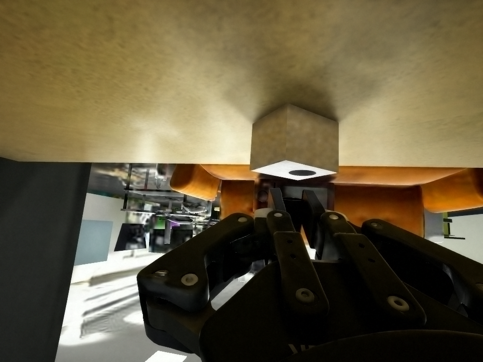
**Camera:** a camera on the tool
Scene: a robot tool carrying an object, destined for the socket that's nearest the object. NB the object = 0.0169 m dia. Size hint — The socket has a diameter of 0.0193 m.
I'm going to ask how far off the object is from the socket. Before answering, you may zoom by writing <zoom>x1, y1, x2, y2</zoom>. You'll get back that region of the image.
<zoom>230, 140, 330, 240</zoom>
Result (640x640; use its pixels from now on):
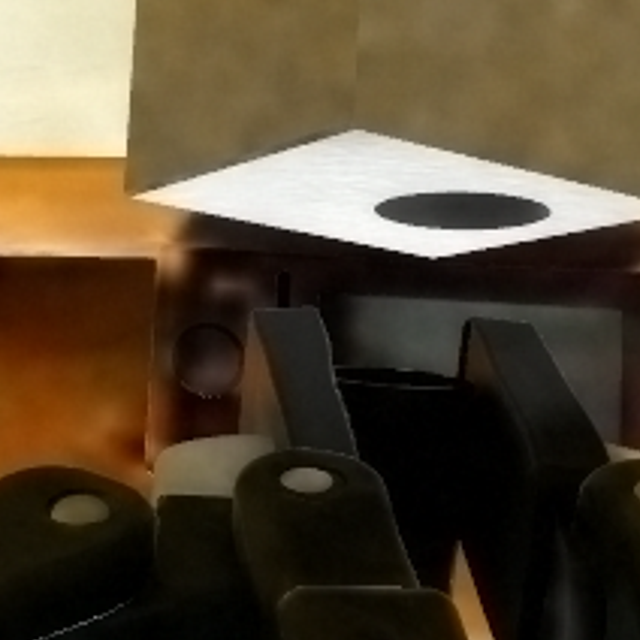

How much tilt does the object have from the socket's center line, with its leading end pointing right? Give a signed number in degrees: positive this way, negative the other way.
1.9

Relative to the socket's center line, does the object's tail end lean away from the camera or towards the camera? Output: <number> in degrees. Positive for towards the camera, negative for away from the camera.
-13.6

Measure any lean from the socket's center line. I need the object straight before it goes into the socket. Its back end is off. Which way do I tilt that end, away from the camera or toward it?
Toward the camera.

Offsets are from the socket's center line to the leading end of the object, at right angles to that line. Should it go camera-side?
No.

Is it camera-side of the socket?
Yes.

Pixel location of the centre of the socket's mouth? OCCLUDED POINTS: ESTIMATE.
(461, 211)

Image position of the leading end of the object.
(390, 376)

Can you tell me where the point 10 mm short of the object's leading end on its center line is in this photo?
(384, 472)

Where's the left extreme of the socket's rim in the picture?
(374, 210)

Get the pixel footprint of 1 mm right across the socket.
9.2

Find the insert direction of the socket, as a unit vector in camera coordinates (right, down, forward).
[0.07, -0.98, 0.18]

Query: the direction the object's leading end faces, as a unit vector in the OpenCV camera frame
[0.05, -1.00, -0.06]

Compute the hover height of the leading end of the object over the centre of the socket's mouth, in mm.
20 mm

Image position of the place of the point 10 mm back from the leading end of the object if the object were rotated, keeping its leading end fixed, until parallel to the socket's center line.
(387, 473)

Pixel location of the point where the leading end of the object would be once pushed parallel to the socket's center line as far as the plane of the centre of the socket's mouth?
(397, 184)

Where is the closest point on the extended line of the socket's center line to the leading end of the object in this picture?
(457, 393)
